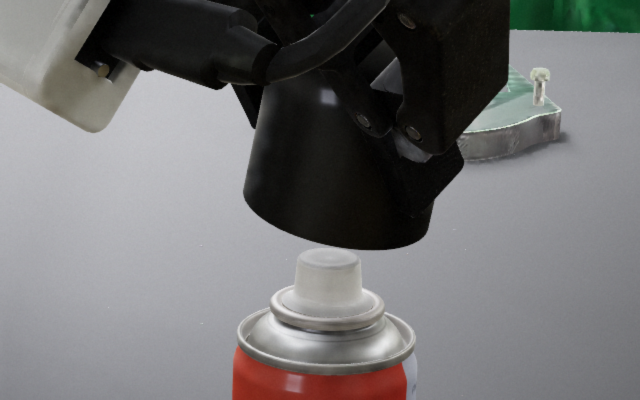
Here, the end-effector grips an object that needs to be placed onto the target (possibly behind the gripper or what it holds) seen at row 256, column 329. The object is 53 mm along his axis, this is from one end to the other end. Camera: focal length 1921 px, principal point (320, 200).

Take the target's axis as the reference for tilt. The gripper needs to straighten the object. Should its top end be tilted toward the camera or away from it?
away

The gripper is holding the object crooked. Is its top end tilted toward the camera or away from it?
toward

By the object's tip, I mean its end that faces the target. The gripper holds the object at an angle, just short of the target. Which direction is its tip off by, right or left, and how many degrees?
Left, 9 degrees

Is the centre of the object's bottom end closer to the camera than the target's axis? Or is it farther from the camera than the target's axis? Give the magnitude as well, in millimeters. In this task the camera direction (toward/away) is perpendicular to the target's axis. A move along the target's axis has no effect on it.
closer, 1.0 mm

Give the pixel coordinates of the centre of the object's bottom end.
(335, 207)

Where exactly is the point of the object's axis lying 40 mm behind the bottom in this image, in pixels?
(364, 73)

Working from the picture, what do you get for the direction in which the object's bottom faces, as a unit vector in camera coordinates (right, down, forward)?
[-0.19, 0.90, 0.39]

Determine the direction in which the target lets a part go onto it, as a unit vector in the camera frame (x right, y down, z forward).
[-0.03, 0.96, 0.29]

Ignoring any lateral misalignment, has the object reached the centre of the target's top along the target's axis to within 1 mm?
no

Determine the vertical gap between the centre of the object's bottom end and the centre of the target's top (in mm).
14.6 mm

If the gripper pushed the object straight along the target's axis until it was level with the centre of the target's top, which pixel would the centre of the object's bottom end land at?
(334, 258)

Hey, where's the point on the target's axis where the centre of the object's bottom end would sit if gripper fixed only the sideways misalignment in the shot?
(331, 206)

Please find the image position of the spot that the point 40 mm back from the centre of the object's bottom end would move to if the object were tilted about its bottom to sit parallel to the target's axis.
(341, 65)

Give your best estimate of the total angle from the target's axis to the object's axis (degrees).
11°
